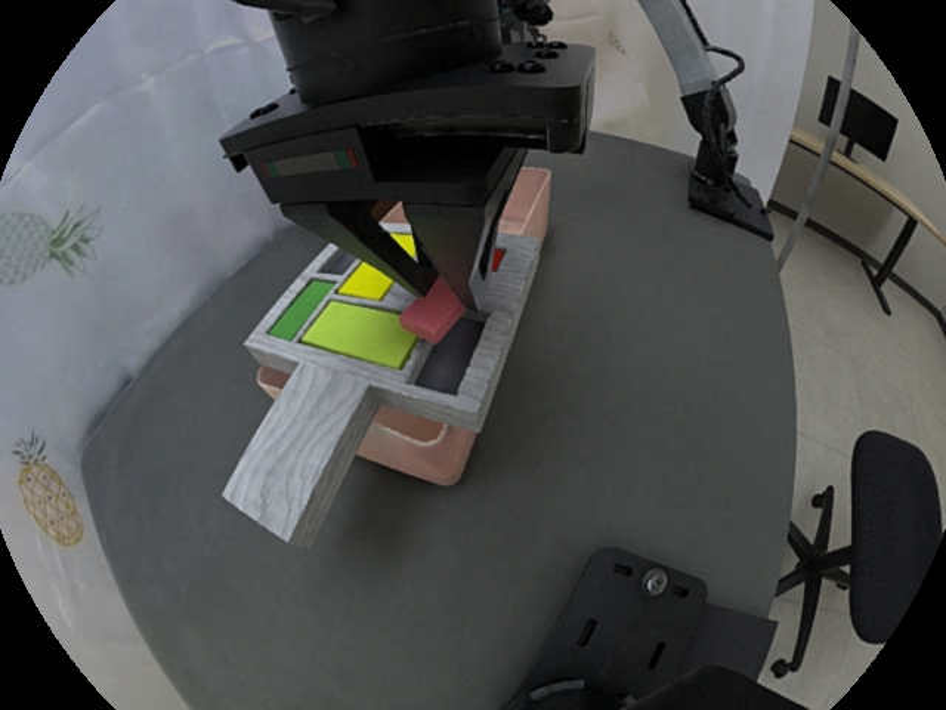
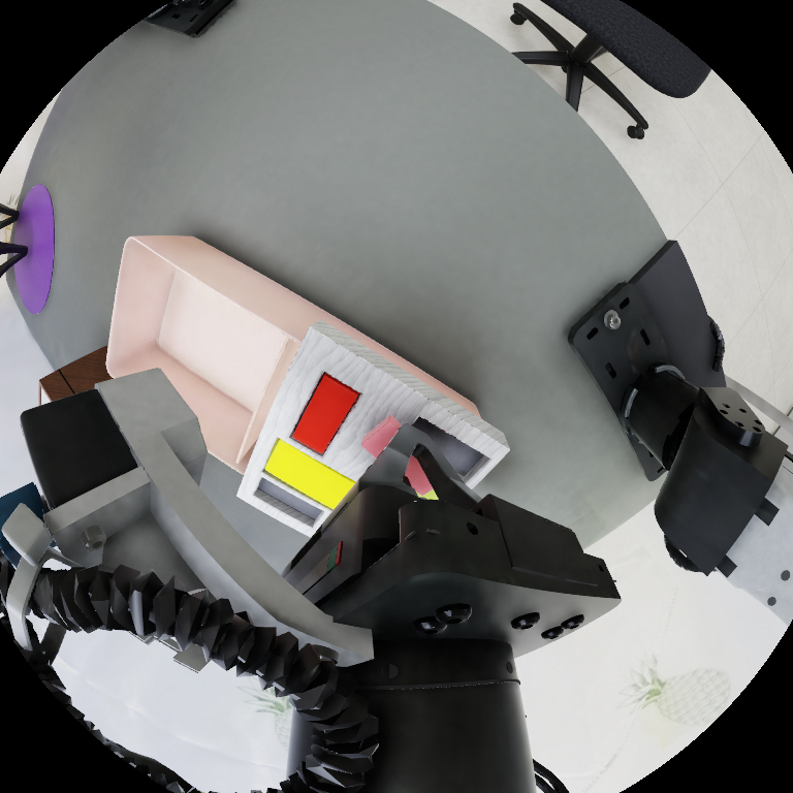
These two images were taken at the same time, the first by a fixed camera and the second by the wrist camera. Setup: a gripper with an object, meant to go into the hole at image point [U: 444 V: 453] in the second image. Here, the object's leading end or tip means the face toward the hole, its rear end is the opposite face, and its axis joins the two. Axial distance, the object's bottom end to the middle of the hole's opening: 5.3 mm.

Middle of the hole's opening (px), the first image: [450, 344]
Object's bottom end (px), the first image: [448, 304]
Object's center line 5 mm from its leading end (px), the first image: [446, 296]
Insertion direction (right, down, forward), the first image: [0.08, 0.61, 0.79]
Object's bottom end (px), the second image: [407, 453]
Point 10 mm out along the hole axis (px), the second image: [445, 465]
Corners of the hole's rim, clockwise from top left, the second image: [418, 415], [491, 459], [465, 485], [394, 447]
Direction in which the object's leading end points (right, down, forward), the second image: [0.07, -0.44, 0.90]
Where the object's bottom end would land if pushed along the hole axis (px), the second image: [408, 447]
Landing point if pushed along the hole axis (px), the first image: [449, 312]
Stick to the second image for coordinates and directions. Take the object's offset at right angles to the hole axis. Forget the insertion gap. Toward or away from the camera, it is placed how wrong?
Too much toward the camera
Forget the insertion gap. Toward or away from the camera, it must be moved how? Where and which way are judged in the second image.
Away from the camera
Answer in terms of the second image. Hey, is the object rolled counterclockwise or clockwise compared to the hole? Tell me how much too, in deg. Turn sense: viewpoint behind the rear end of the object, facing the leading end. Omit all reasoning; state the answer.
Clockwise, 14°
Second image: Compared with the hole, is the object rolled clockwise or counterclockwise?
Clockwise
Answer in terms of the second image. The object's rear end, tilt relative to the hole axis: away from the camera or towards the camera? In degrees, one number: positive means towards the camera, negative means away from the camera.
-1
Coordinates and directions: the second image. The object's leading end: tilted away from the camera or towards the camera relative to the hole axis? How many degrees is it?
Towards, 1°
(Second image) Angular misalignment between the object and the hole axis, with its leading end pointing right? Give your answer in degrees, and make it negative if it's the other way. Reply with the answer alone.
0
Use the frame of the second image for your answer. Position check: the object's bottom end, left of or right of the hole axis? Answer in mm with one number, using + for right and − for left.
-18.3
